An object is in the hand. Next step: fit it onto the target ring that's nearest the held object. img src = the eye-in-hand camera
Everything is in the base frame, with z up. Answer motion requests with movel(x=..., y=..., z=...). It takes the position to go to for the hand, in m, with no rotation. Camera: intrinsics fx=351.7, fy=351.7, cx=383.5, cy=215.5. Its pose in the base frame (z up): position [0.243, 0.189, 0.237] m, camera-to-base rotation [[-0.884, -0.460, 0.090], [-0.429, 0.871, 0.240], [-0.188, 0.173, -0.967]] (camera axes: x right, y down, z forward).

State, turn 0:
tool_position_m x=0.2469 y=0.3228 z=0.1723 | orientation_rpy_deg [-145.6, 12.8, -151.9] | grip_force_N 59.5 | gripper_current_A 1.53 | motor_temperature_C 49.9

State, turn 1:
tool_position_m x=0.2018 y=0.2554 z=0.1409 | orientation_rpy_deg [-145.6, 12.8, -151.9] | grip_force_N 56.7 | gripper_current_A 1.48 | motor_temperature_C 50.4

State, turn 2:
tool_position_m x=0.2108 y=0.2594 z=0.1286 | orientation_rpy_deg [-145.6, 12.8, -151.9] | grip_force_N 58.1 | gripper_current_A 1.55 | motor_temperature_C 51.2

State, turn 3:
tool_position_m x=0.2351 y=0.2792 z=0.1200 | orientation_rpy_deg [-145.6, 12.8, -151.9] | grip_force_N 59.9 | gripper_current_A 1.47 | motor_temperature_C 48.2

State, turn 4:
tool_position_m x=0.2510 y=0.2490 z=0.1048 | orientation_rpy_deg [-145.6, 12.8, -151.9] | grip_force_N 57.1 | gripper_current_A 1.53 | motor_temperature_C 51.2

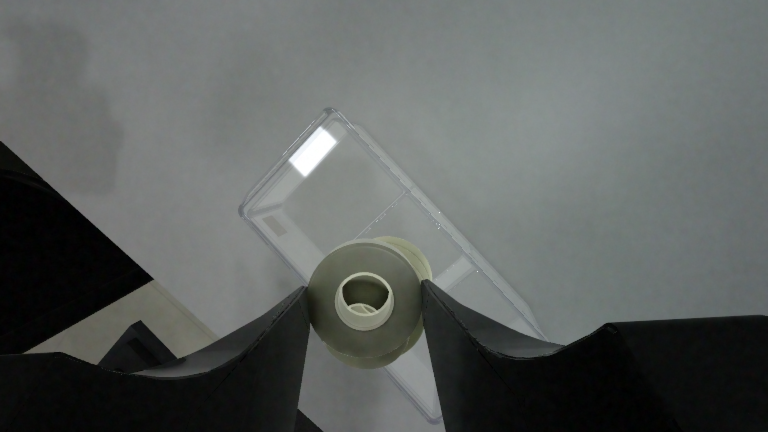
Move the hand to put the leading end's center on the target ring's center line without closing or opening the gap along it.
movel(x=0.2451, y=0.2707, z=0.1048)
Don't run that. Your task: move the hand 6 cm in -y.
movel(x=0.2510, y=0.1890, z=0.1048)
